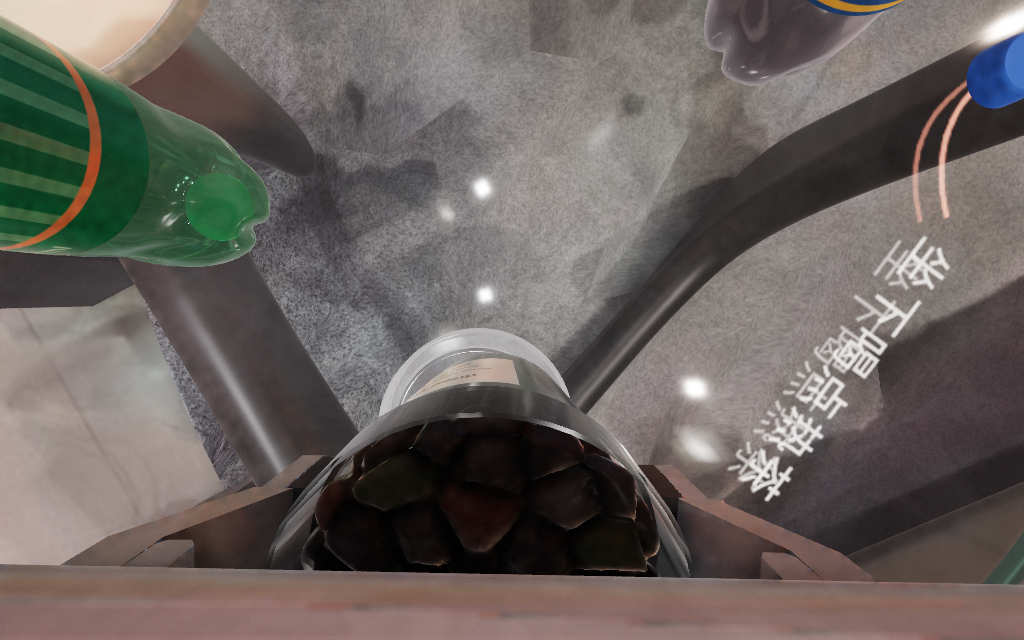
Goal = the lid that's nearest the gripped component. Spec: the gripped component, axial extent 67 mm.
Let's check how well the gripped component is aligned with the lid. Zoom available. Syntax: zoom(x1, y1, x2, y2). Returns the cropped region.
zoom(310, 190, 760, 640)
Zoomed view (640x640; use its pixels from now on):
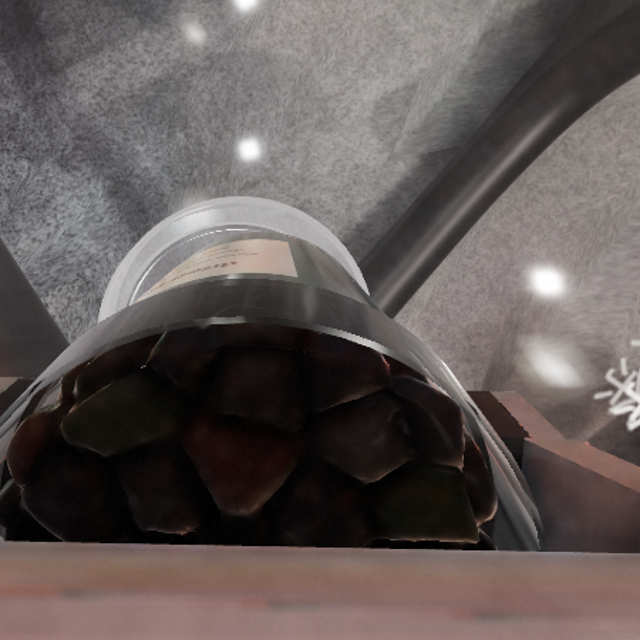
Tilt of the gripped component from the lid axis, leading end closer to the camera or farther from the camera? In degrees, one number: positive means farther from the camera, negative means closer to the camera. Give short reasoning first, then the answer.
Leading end at [262, 334]
50 mm back along its center line: [251, 491]
If it were straight, that would be at [245, 465]
The difference has a component of 24.9 px farther from the camera
At about 6.89 px/mm, that's 24.9 / 6.89 = 3.6 mm
Its rear end leans asin(3.6 / 50) = 4° that way, so its leading end points closer to the camera
Final answer: -4
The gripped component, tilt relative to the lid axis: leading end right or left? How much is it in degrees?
left, 2 degrees
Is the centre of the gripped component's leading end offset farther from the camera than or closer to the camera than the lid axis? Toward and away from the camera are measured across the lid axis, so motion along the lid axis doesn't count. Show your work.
Leading end at [262, 334], lid at [236, 343]
Gap along the axis ≈ 2.9 mm
Pushed straight in, it lands at [262, 330]
Its miss has a component of 18.3 px closer to the camera
Scale that way ≈ 4.01 px/mm
Offset = 18.3 / 4.01 = 4.6 mm
Final answer: closer
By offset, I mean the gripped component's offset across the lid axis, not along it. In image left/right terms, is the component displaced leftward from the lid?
No
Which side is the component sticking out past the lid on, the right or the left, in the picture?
right
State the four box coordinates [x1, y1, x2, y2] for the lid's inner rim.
[113, 222, 357, 461]
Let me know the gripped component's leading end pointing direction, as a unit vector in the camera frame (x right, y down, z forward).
[-0.02, -0.14, 0.99]
